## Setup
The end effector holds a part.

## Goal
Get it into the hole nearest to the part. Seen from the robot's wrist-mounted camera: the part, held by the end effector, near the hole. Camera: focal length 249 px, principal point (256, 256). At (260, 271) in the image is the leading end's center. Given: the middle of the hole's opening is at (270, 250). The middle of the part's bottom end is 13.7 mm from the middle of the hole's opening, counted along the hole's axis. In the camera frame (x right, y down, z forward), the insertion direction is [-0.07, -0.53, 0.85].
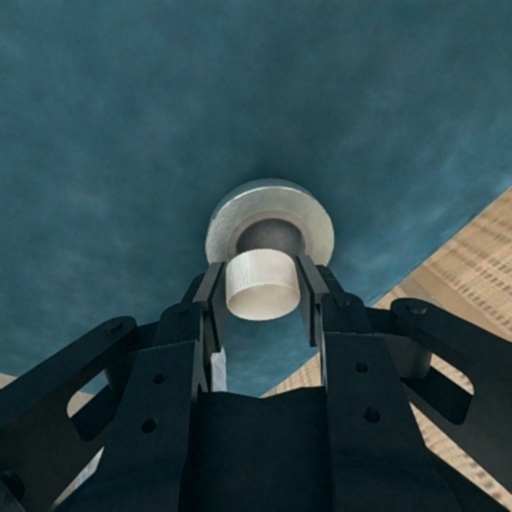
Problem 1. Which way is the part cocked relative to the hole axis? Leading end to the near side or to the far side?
near side
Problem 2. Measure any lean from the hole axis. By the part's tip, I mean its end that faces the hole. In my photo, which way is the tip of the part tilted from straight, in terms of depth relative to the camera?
Toward the camera
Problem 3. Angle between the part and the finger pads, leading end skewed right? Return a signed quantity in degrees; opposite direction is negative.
-3
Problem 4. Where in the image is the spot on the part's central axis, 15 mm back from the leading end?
(263, 299)
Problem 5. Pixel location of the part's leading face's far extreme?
(264, 289)
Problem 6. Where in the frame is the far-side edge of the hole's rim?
(275, 278)
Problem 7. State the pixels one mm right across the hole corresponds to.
2.0
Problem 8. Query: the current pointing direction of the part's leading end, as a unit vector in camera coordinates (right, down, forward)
[-0.08, -0.77, 0.64]
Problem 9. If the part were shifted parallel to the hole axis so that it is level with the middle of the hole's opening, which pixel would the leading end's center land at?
(257, 256)
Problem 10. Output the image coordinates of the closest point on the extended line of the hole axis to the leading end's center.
(274, 265)
